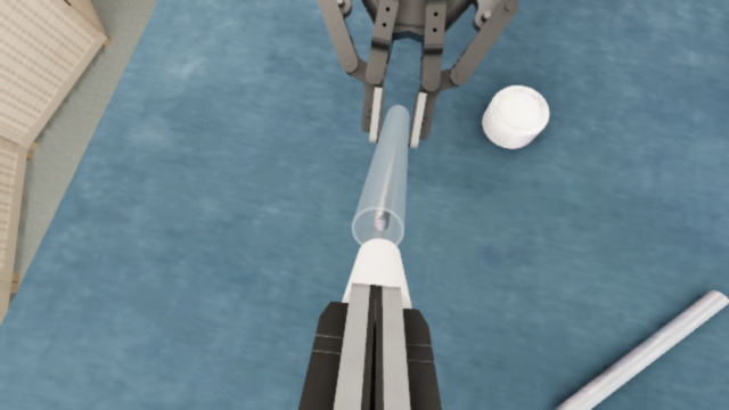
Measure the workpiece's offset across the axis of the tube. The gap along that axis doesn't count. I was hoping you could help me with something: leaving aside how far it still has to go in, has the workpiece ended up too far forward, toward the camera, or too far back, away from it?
back

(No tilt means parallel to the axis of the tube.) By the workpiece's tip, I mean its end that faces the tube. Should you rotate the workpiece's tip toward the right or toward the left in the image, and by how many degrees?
Toward the right, 3°

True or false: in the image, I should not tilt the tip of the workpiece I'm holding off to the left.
True

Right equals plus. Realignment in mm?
-2.0 mm
